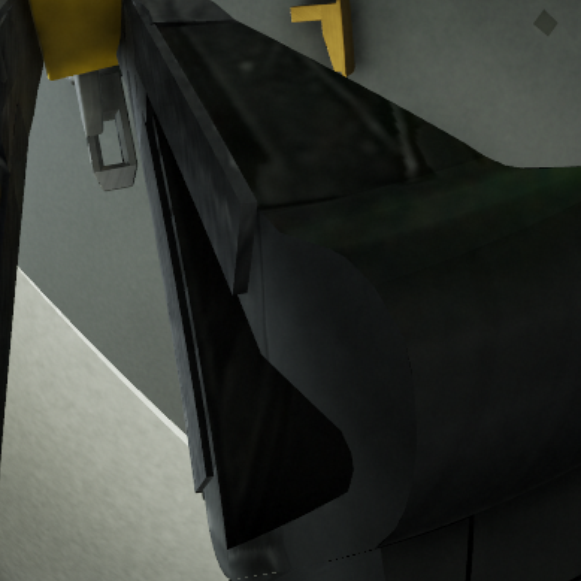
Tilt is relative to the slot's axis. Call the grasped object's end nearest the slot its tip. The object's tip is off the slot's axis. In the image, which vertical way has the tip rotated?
Down
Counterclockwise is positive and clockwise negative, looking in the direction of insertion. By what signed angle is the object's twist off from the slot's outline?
+4°
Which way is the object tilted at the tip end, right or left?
Right
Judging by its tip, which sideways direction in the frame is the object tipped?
Right
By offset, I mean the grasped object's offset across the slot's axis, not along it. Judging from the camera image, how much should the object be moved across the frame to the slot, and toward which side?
3.2 mm toward the right
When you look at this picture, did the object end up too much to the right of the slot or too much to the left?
left
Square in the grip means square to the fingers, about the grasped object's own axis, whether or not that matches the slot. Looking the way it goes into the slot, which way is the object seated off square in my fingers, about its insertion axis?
Counterclockwise
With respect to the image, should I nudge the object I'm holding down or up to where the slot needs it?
down
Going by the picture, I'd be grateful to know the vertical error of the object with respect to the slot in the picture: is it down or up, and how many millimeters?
Up, 2.2 mm
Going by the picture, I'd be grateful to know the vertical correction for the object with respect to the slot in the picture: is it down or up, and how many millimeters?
Down, 2.2 mm
